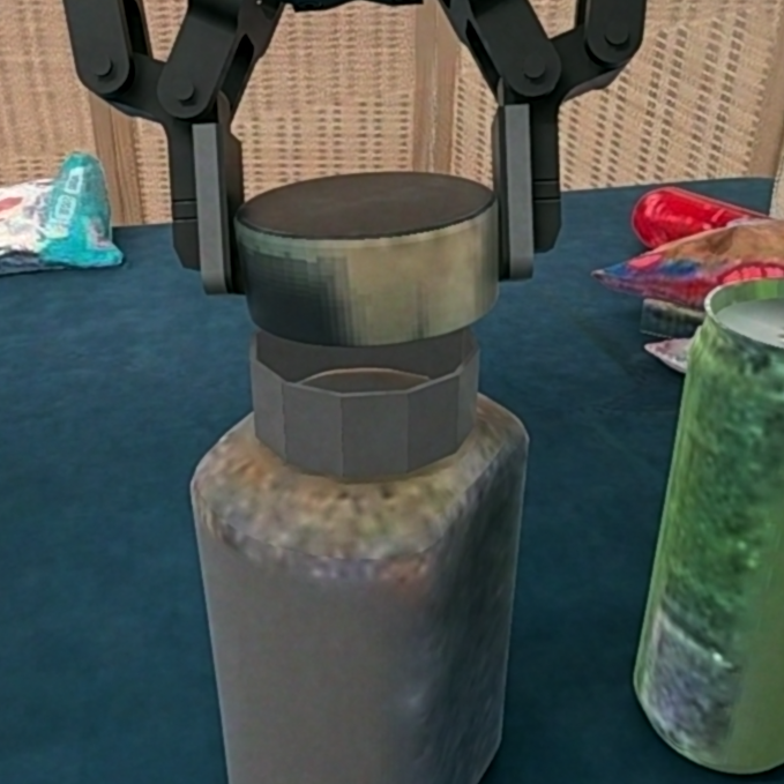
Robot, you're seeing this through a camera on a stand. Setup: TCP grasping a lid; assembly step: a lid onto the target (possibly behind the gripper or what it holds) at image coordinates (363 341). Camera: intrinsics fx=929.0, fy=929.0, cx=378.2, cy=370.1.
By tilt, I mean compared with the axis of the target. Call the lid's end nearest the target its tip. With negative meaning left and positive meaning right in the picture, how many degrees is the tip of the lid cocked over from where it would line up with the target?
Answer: 4°
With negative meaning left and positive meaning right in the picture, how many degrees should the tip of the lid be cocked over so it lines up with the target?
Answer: -4°
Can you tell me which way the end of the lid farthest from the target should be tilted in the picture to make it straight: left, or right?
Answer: Right
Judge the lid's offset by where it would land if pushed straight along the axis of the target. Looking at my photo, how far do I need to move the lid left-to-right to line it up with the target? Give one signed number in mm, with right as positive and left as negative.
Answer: -2 mm
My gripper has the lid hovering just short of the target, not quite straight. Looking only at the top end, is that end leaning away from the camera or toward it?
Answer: Away from the camera.
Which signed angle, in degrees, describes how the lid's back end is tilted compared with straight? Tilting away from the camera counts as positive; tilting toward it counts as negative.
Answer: +3°
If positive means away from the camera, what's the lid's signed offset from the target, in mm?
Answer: +10 mm
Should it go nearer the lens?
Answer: Yes
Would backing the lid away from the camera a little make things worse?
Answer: Yes
